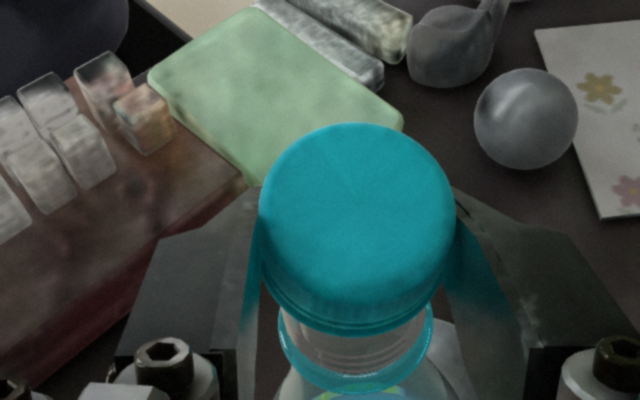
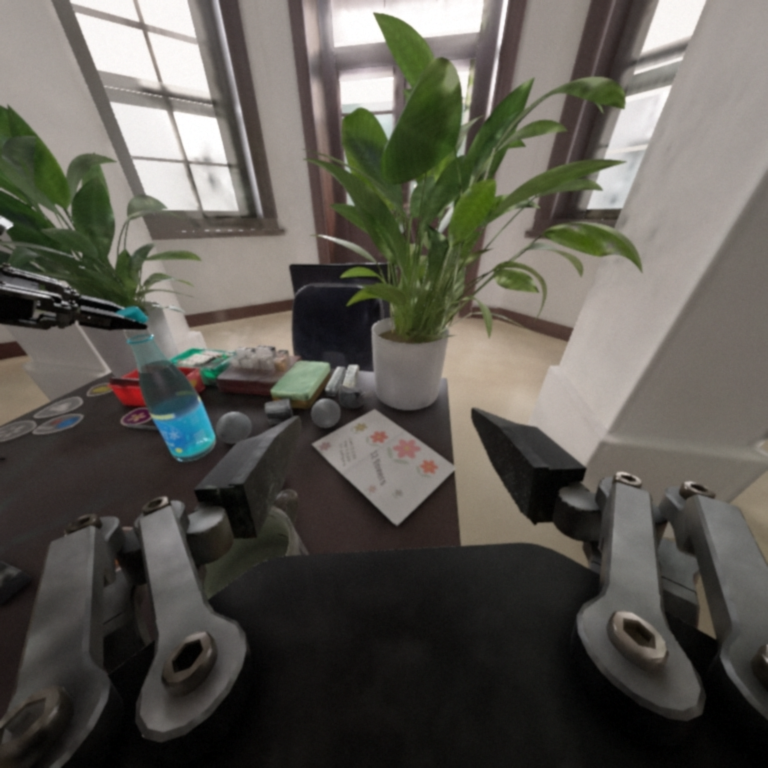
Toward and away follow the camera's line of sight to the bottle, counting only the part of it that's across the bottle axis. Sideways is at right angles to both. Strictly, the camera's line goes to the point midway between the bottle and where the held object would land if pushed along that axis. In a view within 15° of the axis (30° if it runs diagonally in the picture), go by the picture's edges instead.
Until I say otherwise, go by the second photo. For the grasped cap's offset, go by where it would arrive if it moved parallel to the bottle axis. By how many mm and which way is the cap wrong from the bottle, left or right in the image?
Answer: 3 mm right
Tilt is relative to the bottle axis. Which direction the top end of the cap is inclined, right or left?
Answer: It is inclined to the left.
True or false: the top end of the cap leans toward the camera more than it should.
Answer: True
